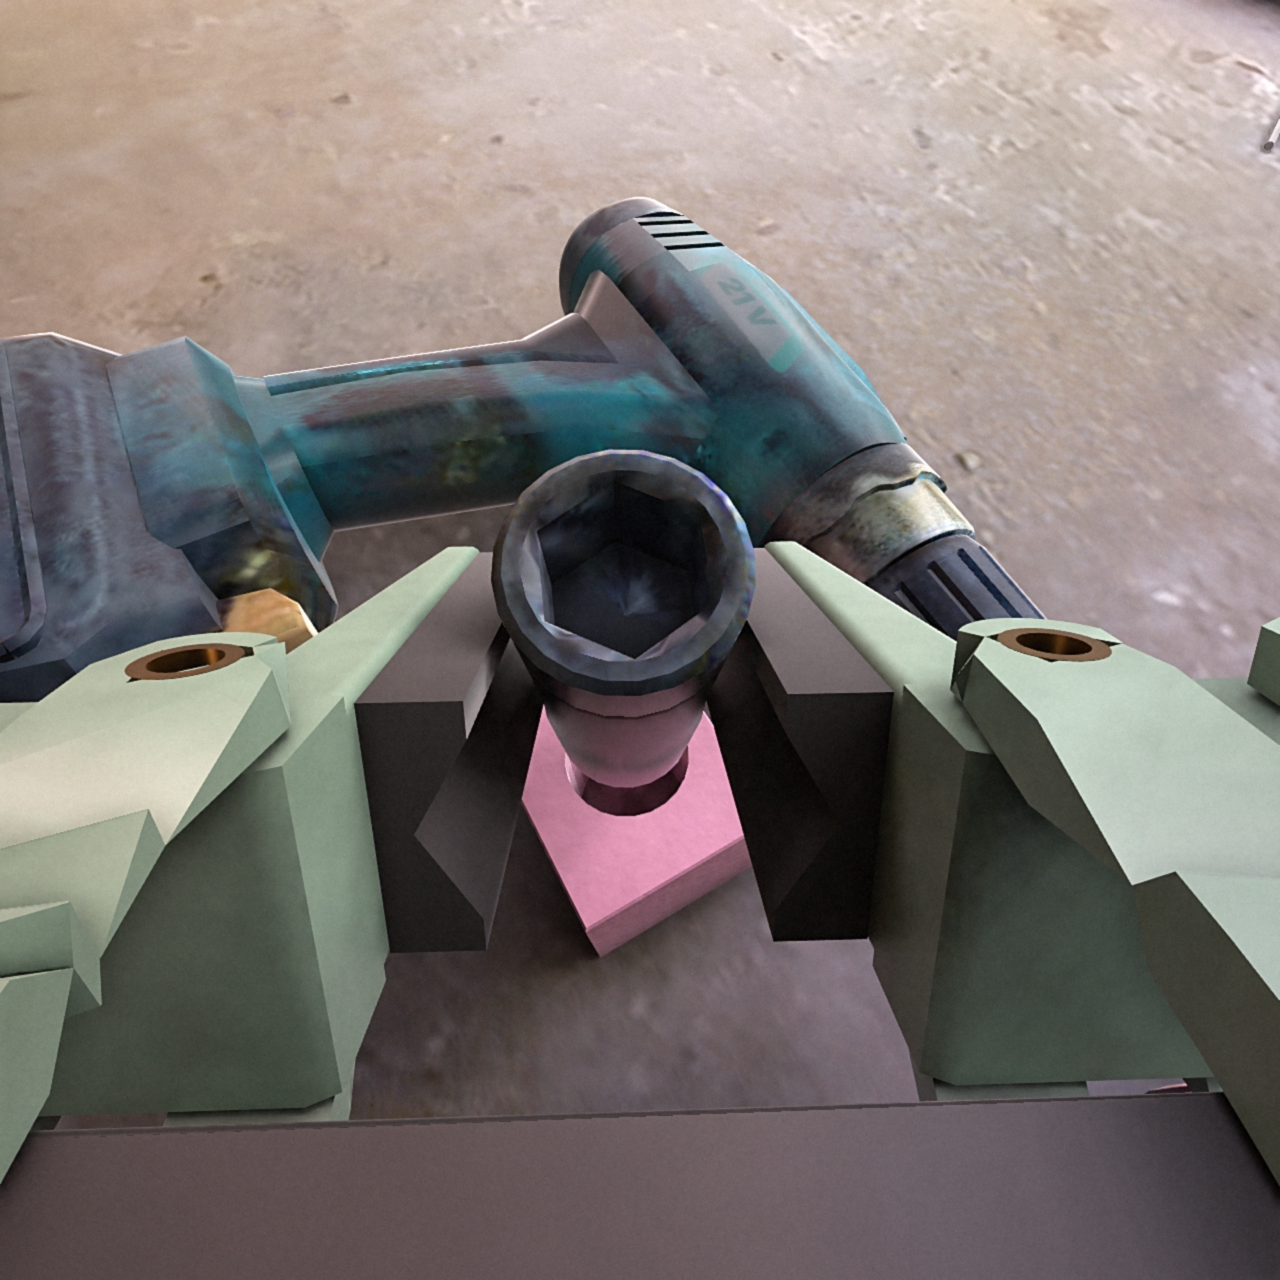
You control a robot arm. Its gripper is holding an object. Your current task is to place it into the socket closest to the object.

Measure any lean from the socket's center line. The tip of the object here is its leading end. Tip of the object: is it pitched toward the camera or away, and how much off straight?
Away, 13°
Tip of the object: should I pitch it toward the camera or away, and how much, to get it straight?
Toward, 13°
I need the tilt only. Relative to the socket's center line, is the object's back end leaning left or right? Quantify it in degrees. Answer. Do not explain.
Right, 1 deg
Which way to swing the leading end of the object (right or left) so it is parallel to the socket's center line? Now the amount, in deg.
Right, 1 deg
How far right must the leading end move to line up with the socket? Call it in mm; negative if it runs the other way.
-0.4
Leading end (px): (624, 721)
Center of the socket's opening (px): (626, 755)
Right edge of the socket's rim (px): (688, 747)
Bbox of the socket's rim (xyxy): [564, 699, 688, 816]
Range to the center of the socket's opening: 15.0 cm
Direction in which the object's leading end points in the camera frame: [-0.02, 0.28, 0.96]
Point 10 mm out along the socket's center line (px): (624, 736)
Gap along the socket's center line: 16.6 mm
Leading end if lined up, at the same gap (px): (622, 722)
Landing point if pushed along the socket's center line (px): (628, 755)
